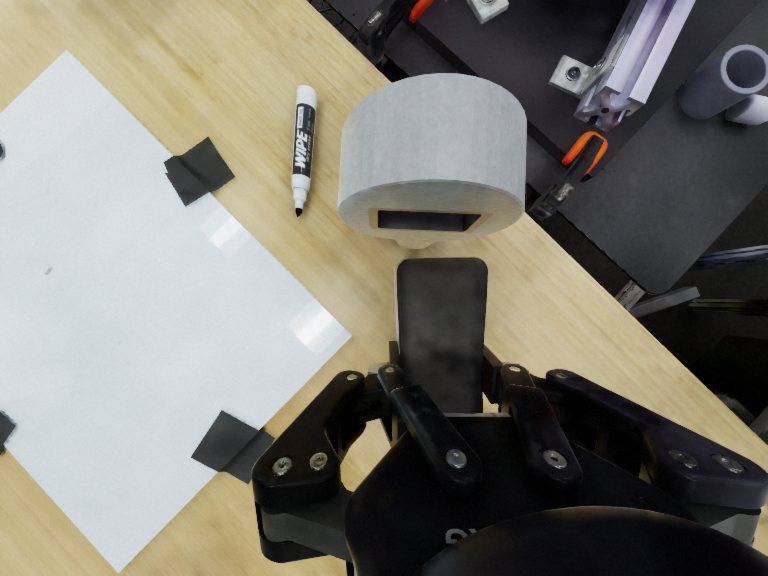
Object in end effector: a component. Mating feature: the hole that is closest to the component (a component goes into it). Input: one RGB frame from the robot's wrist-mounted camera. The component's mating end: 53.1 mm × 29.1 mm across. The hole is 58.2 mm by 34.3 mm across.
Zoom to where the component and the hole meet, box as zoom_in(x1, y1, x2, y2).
zoom_in(250, 140, 590, 480)
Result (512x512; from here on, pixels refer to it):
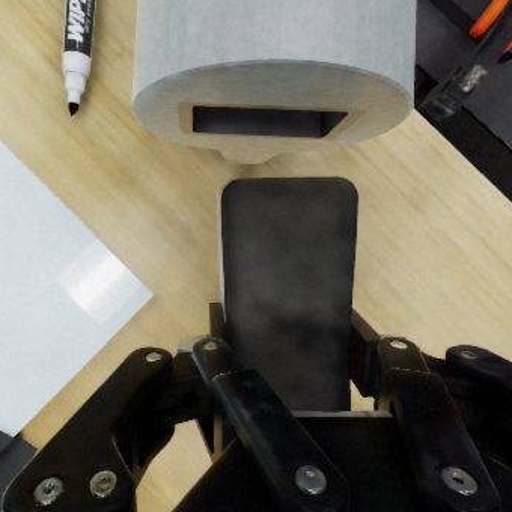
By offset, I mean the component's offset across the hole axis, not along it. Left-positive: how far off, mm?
-8.4 mm
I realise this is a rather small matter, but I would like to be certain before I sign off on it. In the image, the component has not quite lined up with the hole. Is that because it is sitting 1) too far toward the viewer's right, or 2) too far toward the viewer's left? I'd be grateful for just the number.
1
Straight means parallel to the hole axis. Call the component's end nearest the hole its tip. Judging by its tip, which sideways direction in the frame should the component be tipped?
Right
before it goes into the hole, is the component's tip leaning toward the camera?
yes
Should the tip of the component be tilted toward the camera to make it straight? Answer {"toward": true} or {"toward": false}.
{"toward": false}
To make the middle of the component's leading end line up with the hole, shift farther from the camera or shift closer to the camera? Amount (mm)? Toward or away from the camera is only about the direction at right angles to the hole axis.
closer, 4.1 mm
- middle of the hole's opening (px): (263, 123)
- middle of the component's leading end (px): (282, 176)
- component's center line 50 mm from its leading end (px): (282, 296)
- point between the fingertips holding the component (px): (276, 320)
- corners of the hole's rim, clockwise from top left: (189, 105), (353, 112), (322, 138), (193, 132)
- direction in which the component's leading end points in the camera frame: [-0.01, -1.00, -0.09]
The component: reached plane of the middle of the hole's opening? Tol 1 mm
no
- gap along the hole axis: 20.4 mm
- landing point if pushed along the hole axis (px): (284, 126)
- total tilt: 8°
